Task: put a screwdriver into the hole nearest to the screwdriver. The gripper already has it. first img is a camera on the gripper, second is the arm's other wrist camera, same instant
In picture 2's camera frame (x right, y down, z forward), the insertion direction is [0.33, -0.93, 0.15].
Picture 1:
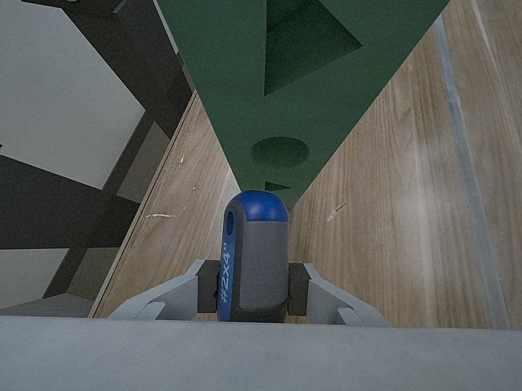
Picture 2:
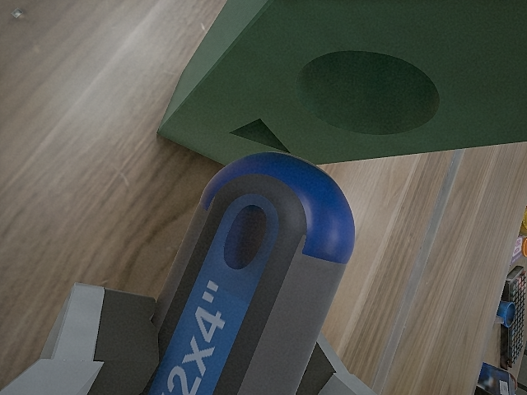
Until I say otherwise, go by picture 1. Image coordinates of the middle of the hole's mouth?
(278, 155)
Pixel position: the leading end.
(257, 191)
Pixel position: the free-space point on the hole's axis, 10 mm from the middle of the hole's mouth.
(278, 171)
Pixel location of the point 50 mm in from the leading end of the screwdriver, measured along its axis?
(253, 291)
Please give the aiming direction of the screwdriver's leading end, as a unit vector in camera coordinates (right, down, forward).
[0.04, -0.98, 0.18]
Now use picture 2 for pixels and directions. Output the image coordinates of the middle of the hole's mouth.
(360, 101)
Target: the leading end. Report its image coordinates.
(300, 163)
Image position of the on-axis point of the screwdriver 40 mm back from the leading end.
(229, 333)
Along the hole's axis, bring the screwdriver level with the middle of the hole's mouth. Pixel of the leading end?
(329, 75)
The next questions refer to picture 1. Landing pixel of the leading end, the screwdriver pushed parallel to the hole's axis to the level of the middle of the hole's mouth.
(259, 155)
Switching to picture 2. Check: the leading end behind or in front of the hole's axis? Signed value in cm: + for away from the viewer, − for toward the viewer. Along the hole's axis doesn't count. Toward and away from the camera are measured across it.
-0.72
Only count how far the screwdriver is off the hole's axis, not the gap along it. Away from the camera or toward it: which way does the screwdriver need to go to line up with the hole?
away
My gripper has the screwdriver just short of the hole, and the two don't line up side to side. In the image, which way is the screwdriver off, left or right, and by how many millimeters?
Left, 8.9 mm
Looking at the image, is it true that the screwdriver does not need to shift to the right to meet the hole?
No
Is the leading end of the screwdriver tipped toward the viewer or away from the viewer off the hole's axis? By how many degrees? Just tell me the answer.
toward, 5 degrees
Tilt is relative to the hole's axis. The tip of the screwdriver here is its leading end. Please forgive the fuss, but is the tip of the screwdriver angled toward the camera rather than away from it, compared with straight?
Yes
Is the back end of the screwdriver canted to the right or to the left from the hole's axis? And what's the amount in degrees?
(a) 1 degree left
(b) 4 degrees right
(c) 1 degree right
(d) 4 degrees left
d
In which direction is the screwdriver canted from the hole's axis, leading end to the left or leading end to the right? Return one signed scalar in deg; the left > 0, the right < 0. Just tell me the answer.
-4
